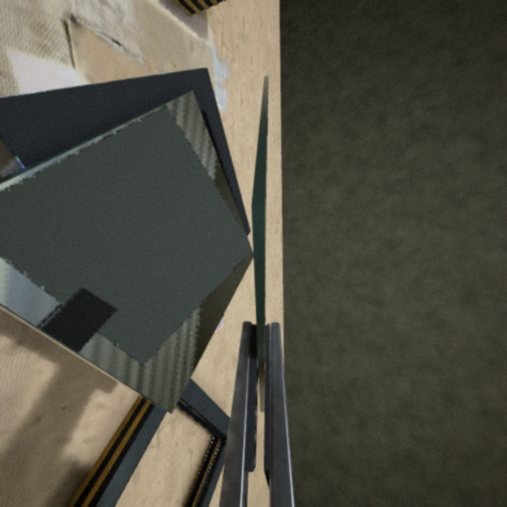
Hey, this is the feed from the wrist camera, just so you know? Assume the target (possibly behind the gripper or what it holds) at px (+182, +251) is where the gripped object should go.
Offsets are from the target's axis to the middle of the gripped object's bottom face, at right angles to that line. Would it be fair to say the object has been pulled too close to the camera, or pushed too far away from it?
pushed

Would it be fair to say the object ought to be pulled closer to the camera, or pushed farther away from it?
pulled

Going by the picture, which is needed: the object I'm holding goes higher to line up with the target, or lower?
lower

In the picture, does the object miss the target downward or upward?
It misses upward in the picture.

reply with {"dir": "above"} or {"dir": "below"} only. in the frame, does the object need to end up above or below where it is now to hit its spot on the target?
{"dir": "below"}

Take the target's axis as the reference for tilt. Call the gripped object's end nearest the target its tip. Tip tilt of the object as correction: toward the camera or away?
As correction, the tip should be tilted 24° away from the camera.

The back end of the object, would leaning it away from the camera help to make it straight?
No

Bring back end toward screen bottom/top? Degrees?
Toward screen bottom, 2°

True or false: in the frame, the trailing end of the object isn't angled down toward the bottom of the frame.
True

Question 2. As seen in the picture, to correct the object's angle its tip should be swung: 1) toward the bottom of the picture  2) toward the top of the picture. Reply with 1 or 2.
2
